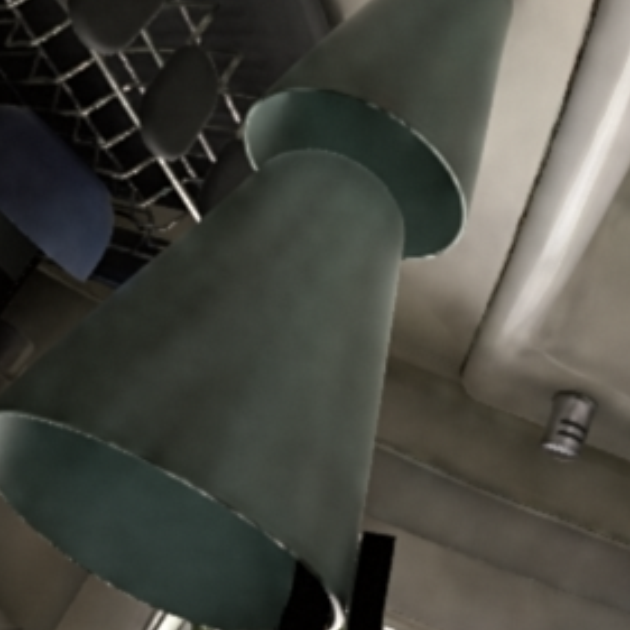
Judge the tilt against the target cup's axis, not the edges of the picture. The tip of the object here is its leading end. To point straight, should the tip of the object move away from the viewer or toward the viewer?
toward

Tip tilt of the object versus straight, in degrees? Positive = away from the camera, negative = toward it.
+21.8°

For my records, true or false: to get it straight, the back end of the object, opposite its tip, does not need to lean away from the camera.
False
